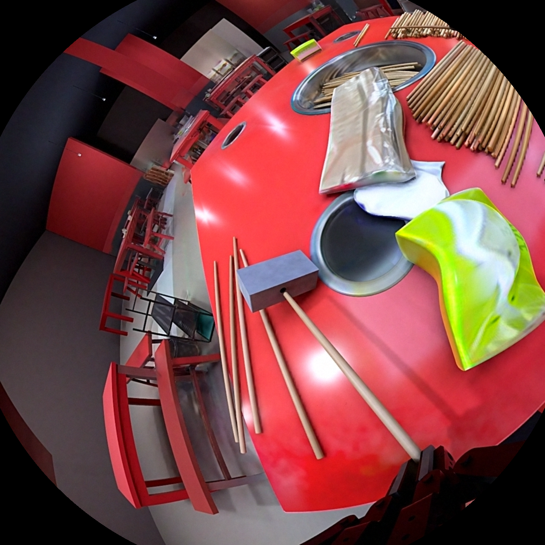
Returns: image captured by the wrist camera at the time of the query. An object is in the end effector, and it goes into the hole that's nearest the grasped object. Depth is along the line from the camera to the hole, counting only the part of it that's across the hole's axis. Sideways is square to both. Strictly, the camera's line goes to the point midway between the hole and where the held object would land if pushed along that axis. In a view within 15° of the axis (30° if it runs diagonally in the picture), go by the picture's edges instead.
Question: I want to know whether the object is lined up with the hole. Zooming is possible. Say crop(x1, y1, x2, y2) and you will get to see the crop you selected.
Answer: crop(250, 270, 350, 370)
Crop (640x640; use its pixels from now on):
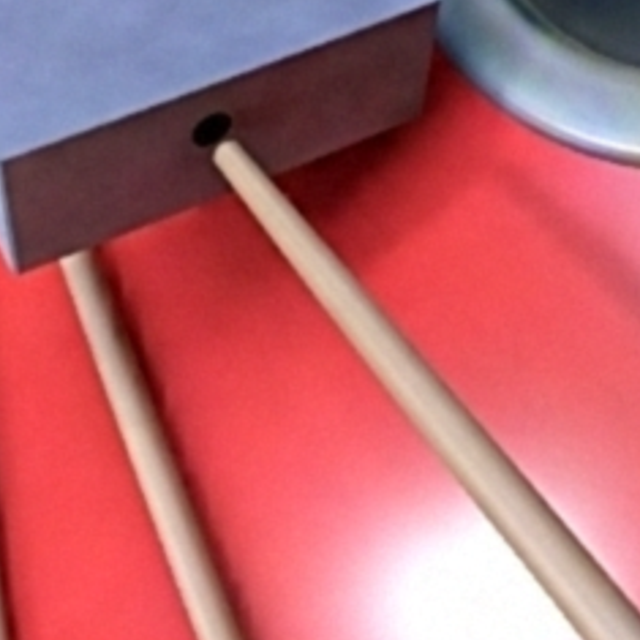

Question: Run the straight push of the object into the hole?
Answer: No. Swing the object's rear end 3° to the left and 5° away from the viewer, pivoting on its leading end. Shift the object 2.0 mm away from the viewer. Then slide it straight in.

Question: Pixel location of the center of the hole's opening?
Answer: (211, 129)

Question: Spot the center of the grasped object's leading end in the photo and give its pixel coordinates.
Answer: (224, 150)

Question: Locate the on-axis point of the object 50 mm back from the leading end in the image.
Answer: (426, 398)

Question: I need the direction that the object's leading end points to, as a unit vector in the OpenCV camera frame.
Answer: [-0.44, -0.52, 0.73]

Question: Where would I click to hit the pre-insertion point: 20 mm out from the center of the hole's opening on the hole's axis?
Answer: (279, 225)

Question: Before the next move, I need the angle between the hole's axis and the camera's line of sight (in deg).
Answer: 53°
